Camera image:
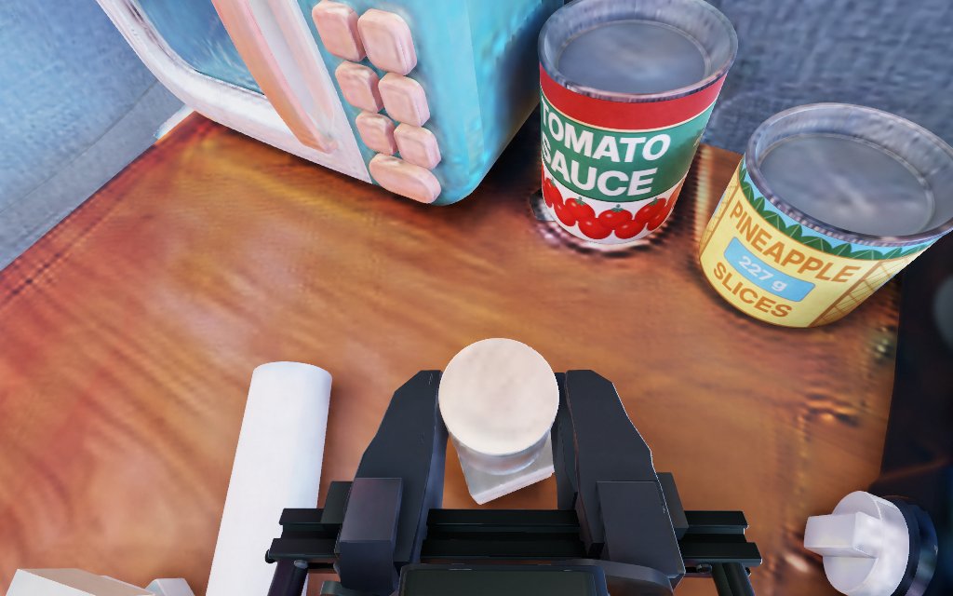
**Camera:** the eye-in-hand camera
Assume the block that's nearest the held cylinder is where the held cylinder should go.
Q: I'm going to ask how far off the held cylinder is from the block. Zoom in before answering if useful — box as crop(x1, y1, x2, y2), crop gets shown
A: crop(360, 310, 580, 530)
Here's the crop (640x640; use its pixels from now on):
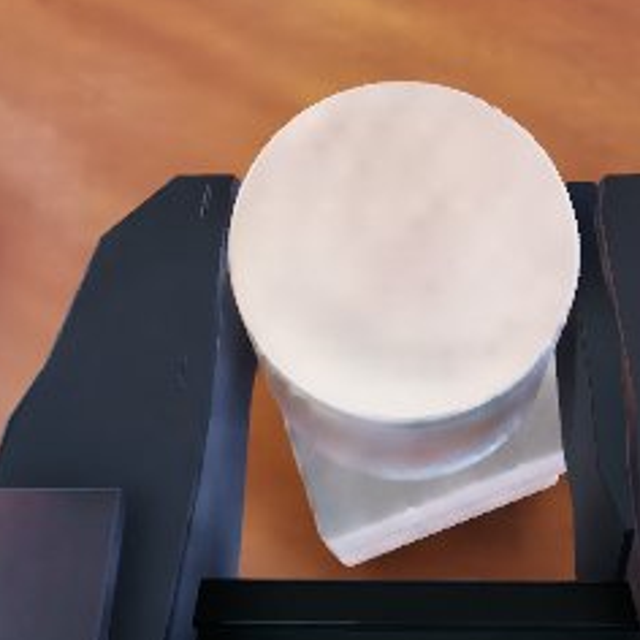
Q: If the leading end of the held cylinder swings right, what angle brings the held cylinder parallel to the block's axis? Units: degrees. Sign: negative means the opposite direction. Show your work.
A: Leading end at (403, 329)
20 mm back along its center line: (402, 272)
If it were straight, that would be at (388, 271)
The difference has a component of 14.3 px right
At about 10.94 px/mm, that's 14.3 / 10.94 = 1.3 mm
Its rear end leans asin(1.3 / 20) = 4° that way, so its leading end points left
Final answer: +4
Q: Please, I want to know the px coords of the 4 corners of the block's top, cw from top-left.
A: (239, 286), (491, 191), (599, 437), (322, 547)
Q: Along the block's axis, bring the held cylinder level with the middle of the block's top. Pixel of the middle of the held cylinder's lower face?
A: (409, 356)
